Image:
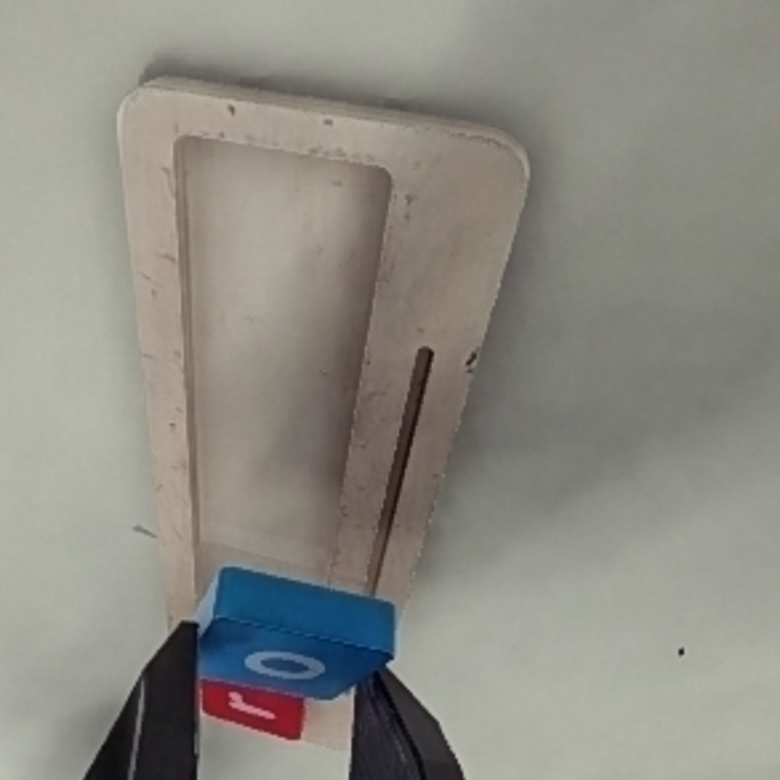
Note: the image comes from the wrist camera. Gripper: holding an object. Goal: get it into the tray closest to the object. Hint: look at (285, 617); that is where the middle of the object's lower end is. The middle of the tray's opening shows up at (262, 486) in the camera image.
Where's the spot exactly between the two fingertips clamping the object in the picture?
(280, 648)
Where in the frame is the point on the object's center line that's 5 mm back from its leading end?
(283, 642)
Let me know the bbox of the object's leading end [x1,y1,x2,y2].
[185, 562, 402, 658]
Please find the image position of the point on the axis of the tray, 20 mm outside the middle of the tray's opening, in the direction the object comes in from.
(230, 550)
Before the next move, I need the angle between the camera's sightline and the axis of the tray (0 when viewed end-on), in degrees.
44°
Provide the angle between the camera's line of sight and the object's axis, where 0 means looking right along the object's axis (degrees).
67°
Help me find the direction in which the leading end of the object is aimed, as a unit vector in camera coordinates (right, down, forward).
[0.09, -0.85, 0.52]
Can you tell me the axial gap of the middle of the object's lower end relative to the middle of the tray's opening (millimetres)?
28 mm
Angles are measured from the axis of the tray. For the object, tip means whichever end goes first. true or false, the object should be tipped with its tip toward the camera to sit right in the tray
false
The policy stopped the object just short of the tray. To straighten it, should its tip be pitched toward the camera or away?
Its tip should be pitched away from the camera.
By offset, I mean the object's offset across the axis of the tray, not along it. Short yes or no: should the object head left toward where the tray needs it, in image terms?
Yes
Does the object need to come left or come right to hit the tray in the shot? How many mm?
Left, 15 mm
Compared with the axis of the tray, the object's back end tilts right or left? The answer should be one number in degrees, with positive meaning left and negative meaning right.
-15
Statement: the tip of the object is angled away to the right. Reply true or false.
false
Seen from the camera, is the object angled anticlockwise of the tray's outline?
No
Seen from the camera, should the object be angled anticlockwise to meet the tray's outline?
Yes
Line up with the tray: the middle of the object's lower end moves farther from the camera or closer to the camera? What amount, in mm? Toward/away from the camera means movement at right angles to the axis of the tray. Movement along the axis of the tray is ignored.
closer, 2 mm
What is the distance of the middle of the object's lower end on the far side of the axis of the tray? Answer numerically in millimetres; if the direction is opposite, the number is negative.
2
